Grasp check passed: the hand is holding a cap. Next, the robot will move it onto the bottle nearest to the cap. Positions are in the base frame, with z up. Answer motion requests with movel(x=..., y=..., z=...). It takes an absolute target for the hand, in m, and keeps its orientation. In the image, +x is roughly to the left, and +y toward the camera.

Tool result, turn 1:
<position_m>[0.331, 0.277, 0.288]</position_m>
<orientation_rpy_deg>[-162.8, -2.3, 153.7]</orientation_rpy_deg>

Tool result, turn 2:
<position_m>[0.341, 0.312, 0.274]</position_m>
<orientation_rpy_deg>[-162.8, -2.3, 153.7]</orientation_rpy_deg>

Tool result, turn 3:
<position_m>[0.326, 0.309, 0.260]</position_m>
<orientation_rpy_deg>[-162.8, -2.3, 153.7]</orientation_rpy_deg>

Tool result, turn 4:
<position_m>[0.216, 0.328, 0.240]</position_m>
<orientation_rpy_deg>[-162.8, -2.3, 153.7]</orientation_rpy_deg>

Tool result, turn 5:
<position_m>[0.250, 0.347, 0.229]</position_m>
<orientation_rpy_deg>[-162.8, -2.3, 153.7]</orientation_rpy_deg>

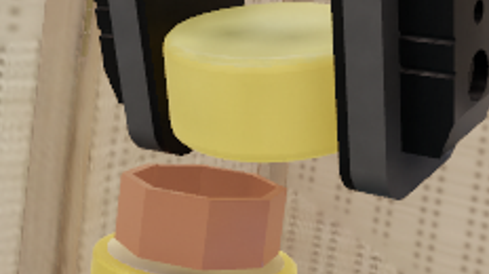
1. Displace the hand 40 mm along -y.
movel(x=0.250, y=0.307, z=0.229)
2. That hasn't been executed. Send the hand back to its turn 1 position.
movel(x=0.331, y=0.277, z=0.288)
